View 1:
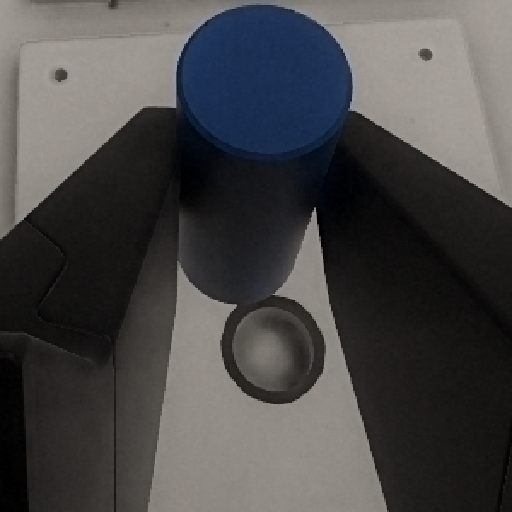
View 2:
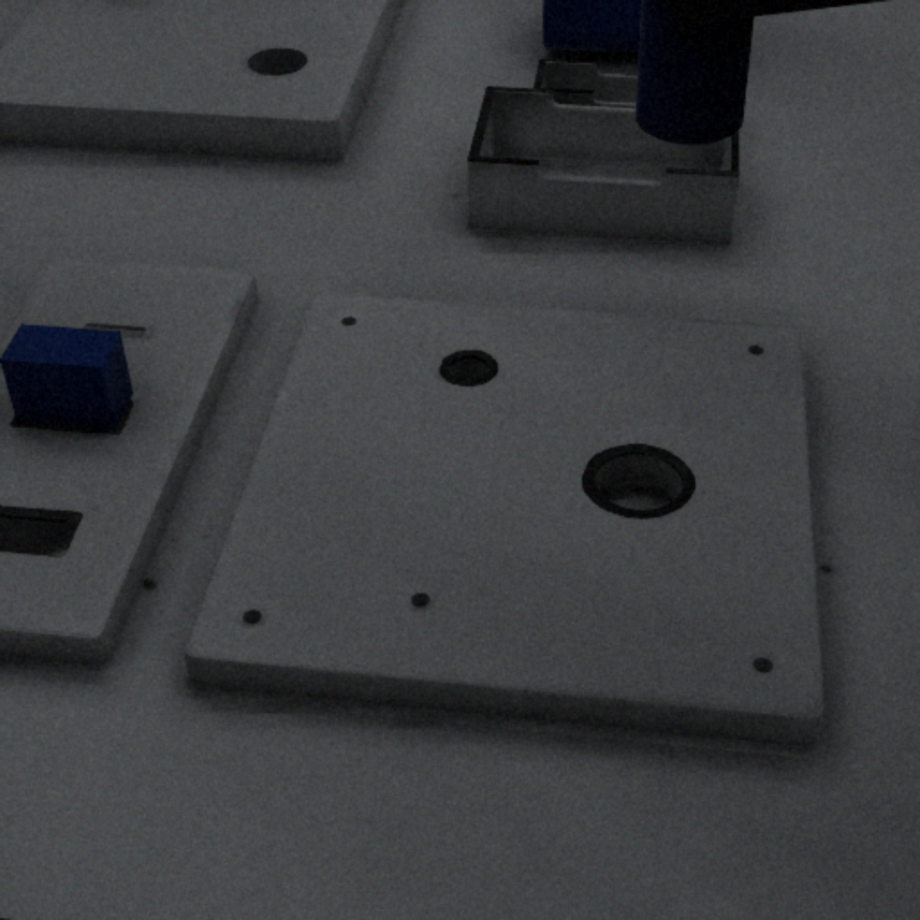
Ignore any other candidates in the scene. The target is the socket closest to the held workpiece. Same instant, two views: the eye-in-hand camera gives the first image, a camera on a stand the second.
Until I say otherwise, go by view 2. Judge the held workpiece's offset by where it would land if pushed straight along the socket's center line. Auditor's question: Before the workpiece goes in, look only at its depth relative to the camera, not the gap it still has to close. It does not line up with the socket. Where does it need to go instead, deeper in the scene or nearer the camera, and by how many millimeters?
Deeper in the scene, 12.2 mm
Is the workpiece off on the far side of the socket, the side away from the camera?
No
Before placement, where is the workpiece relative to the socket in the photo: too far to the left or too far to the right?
It's too far to the right.
